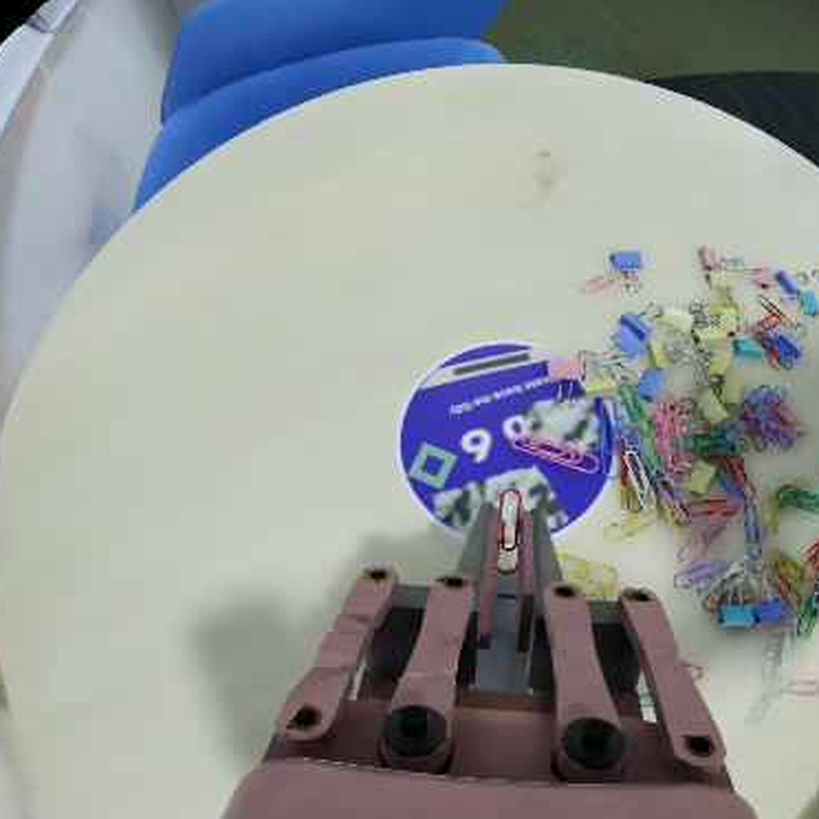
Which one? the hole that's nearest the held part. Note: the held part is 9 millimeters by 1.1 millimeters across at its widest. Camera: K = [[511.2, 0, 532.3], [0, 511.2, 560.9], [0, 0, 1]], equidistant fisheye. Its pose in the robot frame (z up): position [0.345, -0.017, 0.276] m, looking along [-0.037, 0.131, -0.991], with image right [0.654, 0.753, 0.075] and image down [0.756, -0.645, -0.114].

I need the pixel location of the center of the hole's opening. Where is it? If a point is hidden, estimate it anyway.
[511, 596]

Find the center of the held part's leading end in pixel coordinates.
[506, 574]

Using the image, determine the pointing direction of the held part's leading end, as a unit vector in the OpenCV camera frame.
[-0.10, 0.89, 0.45]

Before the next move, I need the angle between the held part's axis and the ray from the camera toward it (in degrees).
61

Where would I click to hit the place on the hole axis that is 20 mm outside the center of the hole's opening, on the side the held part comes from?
[516, 550]

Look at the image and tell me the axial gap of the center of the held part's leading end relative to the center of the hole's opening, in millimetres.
10

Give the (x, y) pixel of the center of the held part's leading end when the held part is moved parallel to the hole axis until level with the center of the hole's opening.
[503, 598]

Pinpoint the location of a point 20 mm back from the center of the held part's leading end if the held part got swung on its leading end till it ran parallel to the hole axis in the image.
[511, 524]

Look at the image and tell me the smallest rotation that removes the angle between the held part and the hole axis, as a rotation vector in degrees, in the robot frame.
[0, 0, 0]

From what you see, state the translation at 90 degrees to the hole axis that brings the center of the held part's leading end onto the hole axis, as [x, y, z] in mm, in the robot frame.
[1.4, 2.6, -1.3]

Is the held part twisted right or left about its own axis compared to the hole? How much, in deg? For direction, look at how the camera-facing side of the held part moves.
Unclear from this view: somewhere between 9 degrees left and 33 degrees right. A closer look or another angle would help.

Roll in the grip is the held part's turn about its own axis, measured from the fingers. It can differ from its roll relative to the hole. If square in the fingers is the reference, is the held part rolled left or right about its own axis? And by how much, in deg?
Hard to tell from this view: somewhere between 18 degrees left and 24 degrees right. A closer look or another angle would help.

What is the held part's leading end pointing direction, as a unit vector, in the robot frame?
[0.58, -0.59, -0.56]
